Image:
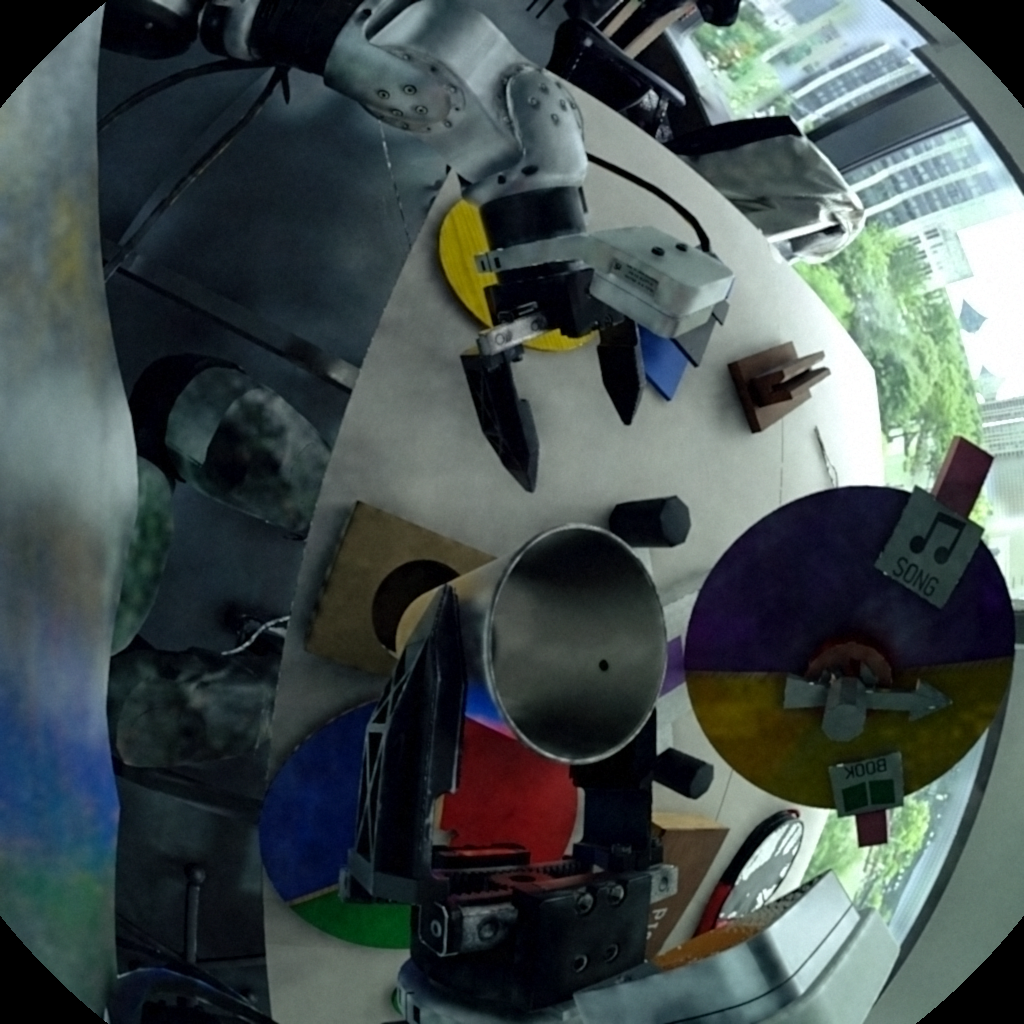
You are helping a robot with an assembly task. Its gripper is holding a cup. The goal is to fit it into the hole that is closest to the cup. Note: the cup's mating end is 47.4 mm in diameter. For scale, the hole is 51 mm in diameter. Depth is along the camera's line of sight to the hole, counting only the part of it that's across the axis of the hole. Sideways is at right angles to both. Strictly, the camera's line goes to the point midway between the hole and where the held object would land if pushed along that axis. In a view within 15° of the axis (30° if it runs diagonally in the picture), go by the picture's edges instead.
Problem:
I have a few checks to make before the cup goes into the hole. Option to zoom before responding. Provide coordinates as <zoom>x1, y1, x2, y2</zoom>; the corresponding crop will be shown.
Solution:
<zoom>250, 490, 660, 900</zoom>
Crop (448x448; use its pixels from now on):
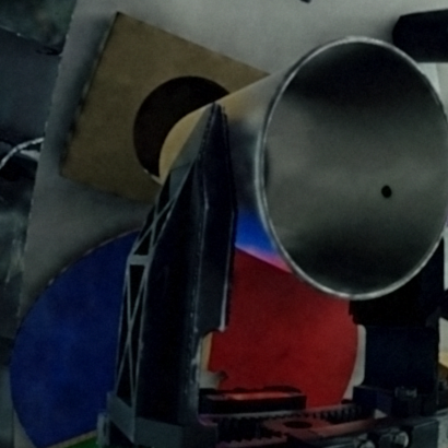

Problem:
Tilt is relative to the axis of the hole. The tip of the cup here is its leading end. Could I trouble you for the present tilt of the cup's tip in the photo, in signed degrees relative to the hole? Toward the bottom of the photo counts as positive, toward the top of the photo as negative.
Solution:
+13°

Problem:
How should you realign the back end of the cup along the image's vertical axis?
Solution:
Tilt it down

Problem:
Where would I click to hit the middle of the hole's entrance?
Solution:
(190, 134)

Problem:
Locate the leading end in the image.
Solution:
(216, 168)

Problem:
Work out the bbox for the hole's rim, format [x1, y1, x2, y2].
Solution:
[133, 76, 244, 190]

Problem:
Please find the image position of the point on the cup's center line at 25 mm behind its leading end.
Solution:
(250, 168)

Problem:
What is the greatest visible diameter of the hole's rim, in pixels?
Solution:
115

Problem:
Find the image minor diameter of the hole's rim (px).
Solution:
110

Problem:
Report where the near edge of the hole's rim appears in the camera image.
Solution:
(141, 104)

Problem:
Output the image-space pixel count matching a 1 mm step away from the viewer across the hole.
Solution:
2.2

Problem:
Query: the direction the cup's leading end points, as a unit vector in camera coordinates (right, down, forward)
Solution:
[-0.55, 0.24, 0.80]

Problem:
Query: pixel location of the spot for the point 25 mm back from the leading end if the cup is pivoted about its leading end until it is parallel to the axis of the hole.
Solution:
(242, 184)

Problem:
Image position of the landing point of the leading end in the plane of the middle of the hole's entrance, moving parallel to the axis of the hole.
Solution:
(187, 149)
